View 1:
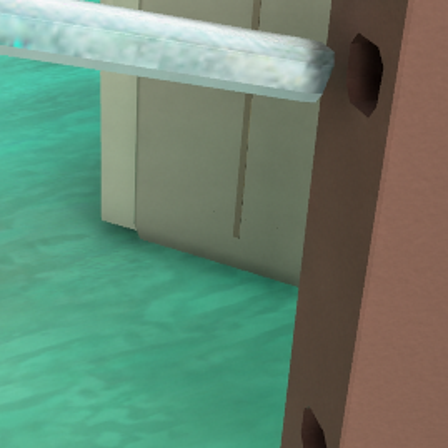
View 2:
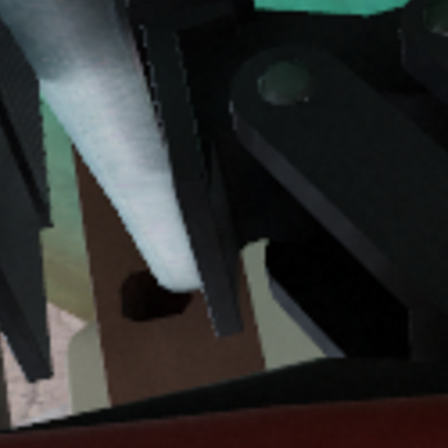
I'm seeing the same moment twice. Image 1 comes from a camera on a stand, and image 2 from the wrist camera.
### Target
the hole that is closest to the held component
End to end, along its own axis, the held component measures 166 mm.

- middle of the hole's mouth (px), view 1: (363, 75)
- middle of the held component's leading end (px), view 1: (318, 72)
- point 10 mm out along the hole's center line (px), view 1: (285, 82)
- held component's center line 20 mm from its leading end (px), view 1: (176, 48)
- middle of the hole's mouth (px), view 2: (154, 293)
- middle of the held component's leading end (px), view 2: (190, 269)
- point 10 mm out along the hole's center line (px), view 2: (144, 266)
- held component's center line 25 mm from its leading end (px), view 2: (174, 234)
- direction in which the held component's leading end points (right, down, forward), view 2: [0.07, 0.27, 0.96]
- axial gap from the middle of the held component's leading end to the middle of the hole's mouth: 4 mm
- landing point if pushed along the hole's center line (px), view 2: (193, 278)
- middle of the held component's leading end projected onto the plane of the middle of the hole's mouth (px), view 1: (345, 70)

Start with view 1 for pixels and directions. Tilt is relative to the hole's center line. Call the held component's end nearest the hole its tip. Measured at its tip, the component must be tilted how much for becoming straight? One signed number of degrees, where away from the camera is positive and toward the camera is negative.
-4.7°

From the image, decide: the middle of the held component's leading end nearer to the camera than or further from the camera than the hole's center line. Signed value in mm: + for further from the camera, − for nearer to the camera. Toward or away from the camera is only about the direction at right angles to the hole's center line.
+7

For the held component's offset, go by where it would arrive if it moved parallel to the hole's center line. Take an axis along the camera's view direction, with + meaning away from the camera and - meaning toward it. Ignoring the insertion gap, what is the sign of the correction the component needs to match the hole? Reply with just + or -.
-

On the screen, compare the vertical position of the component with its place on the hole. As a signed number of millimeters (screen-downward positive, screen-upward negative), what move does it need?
+1 mm

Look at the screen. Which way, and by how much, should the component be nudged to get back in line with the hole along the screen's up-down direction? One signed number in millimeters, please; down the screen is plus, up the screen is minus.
+1 mm

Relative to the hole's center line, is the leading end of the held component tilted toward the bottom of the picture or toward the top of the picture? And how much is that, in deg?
13.7° down

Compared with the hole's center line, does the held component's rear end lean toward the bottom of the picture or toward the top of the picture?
up
